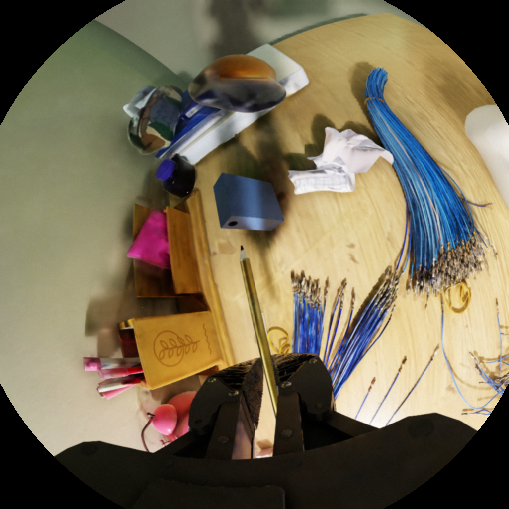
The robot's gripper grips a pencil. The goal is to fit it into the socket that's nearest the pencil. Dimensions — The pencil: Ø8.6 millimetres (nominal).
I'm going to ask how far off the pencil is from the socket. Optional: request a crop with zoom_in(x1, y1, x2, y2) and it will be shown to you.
zoom_in(180, 200, 280, 300)
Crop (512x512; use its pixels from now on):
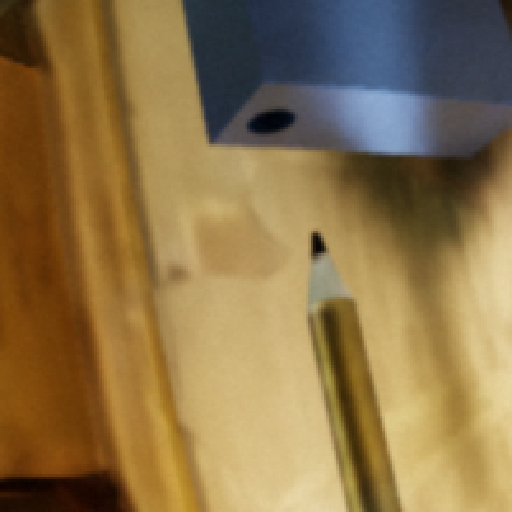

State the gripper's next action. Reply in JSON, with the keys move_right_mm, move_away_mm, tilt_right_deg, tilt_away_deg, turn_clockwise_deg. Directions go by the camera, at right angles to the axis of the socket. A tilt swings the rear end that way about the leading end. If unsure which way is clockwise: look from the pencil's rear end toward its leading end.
{"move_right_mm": -3.2, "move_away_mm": 6.0, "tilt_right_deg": 1, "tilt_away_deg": 4, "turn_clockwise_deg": 0}
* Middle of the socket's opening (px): (271,122)
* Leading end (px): (314,231)
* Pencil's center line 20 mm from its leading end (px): (337,337)
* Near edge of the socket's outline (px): (268,110)
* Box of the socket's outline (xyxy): [247, 109, 295, 133]
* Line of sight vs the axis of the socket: 63.1°
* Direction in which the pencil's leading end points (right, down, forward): [-0.21, -0.91, 0.36]
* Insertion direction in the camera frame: [-0.24, -0.93, 0.29]
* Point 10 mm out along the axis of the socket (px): (282,168)
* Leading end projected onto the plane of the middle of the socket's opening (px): (284,103)
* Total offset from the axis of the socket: 6.8 mm
